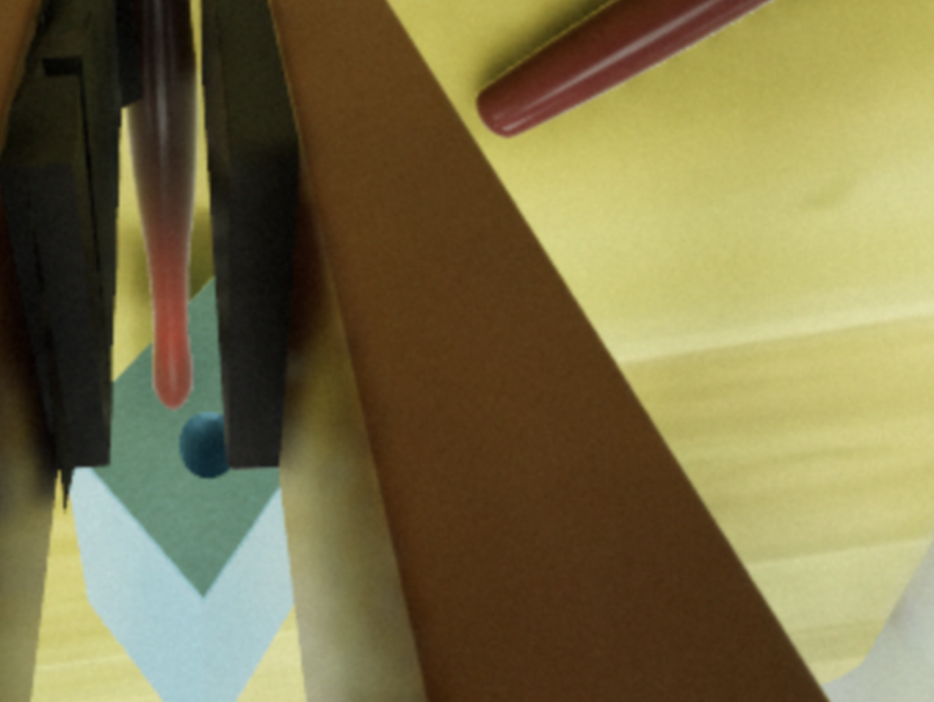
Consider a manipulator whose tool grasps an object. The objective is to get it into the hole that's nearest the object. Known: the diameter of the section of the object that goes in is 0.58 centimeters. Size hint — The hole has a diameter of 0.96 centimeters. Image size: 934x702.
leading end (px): x=174, y=407
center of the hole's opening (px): x=208, y=444
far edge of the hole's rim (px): x=207, y=411
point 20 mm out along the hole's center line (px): x=208, y=370
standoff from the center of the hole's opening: 18.7 mm
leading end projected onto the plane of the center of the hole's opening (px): x=176, y=475
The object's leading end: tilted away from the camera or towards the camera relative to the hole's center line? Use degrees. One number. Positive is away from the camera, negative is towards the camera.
0.8
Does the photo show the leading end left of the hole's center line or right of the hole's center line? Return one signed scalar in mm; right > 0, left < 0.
-5.2
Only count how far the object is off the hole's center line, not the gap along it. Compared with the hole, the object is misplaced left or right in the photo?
Left
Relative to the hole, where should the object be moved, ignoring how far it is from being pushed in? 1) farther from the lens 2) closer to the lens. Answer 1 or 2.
1
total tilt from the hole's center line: 0.8°
